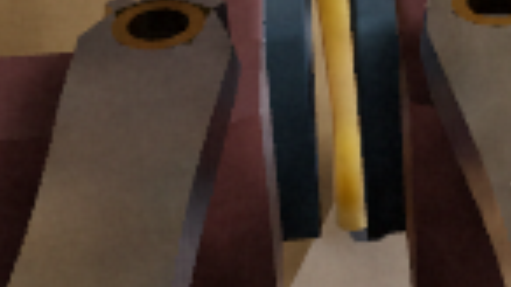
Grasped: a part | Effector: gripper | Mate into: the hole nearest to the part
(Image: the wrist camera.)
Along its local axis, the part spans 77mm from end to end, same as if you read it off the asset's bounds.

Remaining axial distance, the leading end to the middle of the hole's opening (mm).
0 mm
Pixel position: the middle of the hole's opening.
[371, 231]
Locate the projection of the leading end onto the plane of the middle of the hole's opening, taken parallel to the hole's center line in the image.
[351, 228]
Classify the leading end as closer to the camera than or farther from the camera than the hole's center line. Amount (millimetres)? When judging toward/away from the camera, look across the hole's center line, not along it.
Farther, 2 mm
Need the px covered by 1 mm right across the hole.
8.6
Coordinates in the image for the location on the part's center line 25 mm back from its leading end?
[342, 25]
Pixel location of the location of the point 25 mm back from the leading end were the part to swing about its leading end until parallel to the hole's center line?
[312, 29]
